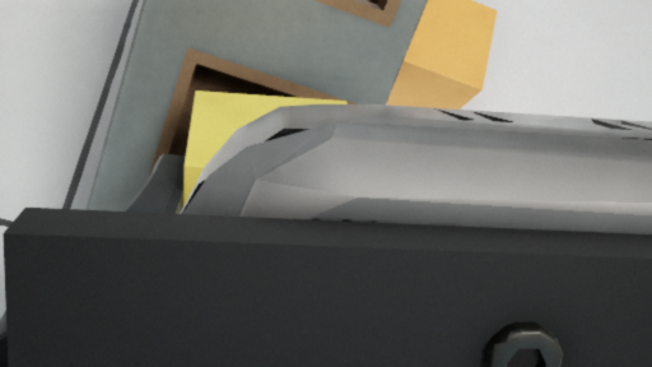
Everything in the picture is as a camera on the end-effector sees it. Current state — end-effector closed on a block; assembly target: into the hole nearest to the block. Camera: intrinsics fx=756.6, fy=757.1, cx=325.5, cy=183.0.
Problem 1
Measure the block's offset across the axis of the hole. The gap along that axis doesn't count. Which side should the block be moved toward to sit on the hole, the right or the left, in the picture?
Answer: left
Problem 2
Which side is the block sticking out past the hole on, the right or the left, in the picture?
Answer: right
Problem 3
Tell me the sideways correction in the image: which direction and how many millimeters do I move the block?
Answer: Left, 5 mm
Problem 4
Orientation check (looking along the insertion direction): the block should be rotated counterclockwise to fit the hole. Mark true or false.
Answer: False
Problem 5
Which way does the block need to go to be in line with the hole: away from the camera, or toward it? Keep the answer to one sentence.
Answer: It needs to go away from the camera.
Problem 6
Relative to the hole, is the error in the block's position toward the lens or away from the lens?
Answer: Toward the lens
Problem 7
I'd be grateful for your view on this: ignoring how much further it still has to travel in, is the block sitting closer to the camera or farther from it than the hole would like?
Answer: closer
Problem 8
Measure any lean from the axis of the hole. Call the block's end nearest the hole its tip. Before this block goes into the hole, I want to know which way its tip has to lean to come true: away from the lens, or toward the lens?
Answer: Away from the lens
